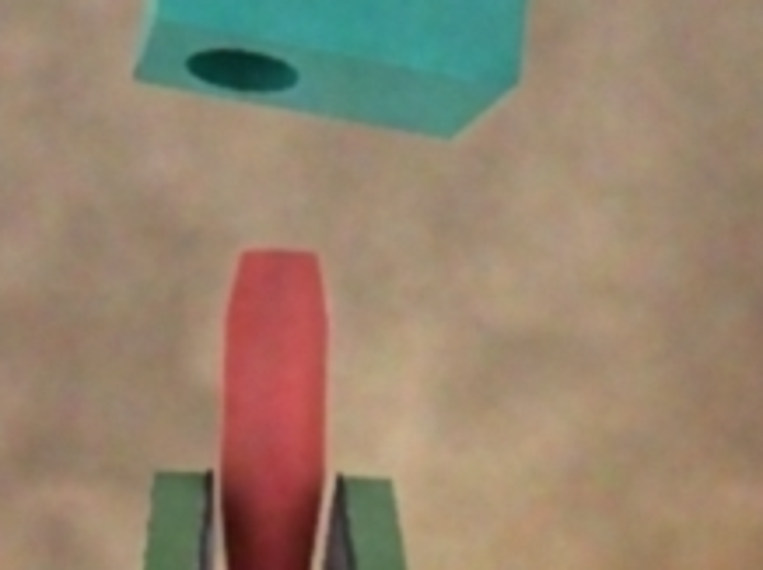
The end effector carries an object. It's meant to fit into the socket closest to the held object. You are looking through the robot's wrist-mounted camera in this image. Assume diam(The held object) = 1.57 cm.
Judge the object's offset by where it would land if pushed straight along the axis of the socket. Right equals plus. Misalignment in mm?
8.7 mm
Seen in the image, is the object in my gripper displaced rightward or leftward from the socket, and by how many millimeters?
Rightward, 8.7 mm
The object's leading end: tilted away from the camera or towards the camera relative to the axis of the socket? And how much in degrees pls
towards, 7 degrees
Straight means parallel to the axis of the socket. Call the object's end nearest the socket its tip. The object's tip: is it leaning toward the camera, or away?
toward
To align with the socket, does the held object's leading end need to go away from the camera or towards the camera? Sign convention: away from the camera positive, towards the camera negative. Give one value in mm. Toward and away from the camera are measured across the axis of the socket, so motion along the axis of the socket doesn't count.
-6.1
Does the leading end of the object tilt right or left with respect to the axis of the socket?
left
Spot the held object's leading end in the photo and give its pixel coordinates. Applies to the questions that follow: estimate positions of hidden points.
x=279, y=253
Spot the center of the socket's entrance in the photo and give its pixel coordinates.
x=242, y=71
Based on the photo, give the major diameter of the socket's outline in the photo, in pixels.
114 px
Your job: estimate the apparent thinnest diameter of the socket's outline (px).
40 px
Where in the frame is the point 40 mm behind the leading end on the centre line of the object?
x=270, y=521
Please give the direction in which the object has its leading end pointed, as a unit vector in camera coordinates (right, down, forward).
[0.03, -1.00, -0.01]
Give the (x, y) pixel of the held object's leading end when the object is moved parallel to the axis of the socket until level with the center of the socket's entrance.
x=298, y=93
